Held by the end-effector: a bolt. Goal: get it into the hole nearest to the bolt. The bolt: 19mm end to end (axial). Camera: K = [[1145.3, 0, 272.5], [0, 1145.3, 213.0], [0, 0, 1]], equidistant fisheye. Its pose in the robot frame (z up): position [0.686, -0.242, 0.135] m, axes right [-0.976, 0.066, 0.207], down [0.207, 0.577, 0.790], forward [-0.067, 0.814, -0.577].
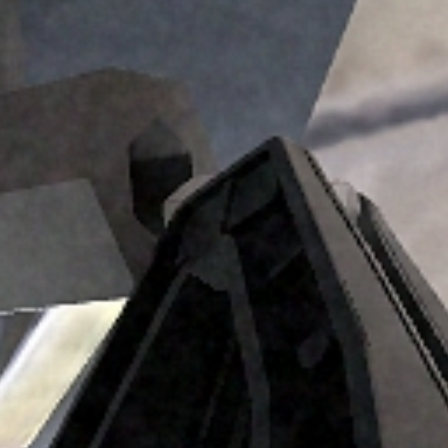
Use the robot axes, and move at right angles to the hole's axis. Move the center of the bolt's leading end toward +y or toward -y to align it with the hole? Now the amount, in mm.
-y, 1 mm
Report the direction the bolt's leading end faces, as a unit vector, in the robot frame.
[0.70, 0.55, -0.46]
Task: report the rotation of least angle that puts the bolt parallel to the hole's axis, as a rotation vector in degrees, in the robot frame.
[-1, -9, -12]
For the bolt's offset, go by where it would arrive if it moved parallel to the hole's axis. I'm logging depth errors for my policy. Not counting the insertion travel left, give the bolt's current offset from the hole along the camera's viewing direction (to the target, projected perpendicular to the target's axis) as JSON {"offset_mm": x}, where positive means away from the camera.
{"offset_mm": -2}
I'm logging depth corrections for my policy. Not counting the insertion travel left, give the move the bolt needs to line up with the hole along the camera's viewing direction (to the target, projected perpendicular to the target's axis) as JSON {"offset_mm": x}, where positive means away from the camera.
{"offset_mm": 2}
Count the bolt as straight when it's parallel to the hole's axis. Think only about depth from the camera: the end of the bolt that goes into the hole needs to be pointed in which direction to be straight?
Toward the camera
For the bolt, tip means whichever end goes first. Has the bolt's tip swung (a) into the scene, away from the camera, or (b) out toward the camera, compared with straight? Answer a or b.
a
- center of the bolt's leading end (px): [192, 227]
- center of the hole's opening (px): [163, 182]
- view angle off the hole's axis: 58 deg
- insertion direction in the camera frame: [-0.88, 0.13, 0.46]
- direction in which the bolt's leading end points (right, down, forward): [-0.74, 0.10, 0.67]
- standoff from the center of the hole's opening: 4 mm
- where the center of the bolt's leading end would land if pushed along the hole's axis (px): [159, 232]
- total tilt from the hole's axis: 15 deg
